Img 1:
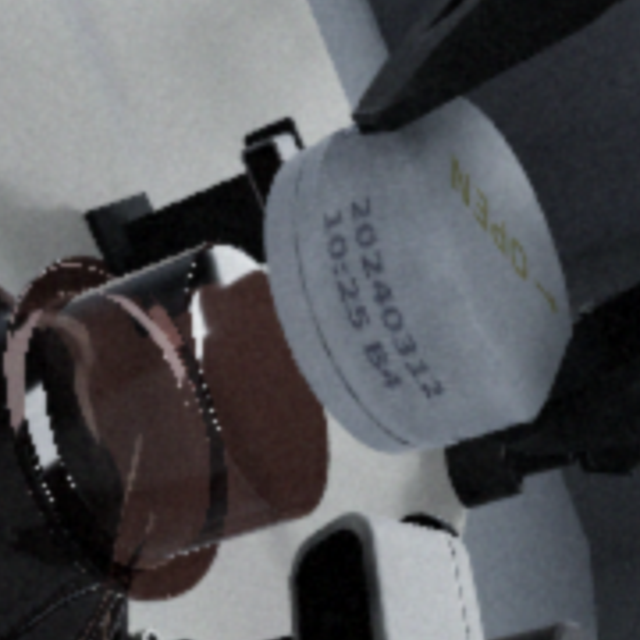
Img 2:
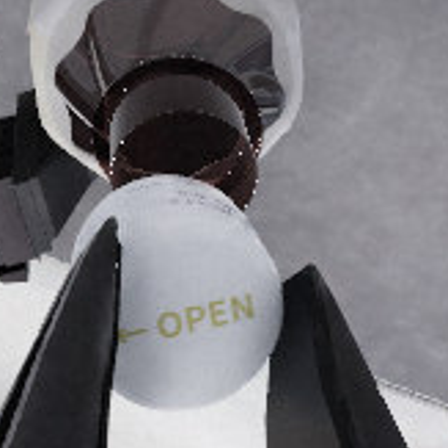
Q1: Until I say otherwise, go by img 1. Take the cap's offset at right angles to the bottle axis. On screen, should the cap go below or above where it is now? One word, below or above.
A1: below
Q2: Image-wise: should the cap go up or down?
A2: Down
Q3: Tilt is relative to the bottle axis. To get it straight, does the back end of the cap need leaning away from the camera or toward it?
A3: Away from the camera
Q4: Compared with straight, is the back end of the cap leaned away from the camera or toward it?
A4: Toward the camera
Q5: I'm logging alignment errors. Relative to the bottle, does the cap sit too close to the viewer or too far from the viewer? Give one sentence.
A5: It sits too far from the viewer.
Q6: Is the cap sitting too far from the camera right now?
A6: Yes
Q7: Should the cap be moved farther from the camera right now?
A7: No
